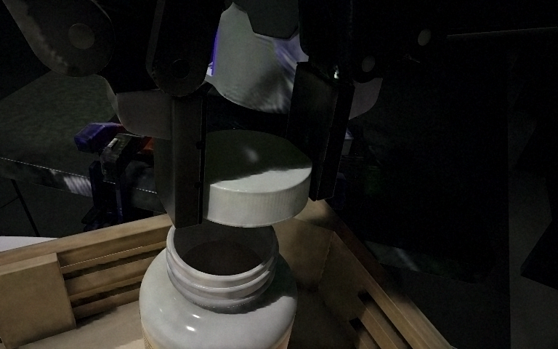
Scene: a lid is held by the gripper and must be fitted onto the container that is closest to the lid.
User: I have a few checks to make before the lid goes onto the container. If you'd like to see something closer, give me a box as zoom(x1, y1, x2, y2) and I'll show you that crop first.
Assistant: zoom(140, 69, 420, 349)
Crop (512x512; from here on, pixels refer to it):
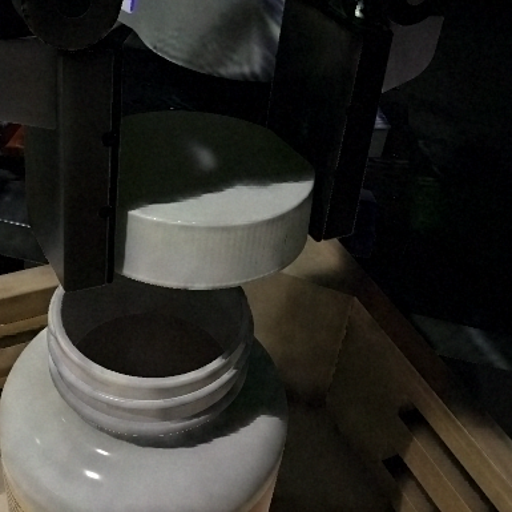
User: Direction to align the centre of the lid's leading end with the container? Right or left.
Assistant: left
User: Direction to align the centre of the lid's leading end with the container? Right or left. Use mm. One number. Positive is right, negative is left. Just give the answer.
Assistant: -5.4
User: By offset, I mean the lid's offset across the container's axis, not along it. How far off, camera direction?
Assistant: 3.5 mm too far from the camera.
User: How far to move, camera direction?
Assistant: 3.5 mm toward the camera.
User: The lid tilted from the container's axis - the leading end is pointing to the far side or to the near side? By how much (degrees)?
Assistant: near side, 7.4 degrees
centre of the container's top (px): (151, 306)
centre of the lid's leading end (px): (189, 219)
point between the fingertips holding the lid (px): (194, 233)
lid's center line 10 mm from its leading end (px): (194, 166)
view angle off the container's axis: 44.7 degrees
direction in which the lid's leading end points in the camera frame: [-0.11, 0.87, 0.49]
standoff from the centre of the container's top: 17.6 mm
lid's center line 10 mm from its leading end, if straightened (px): (194, 170)
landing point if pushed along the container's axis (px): (182, 294)
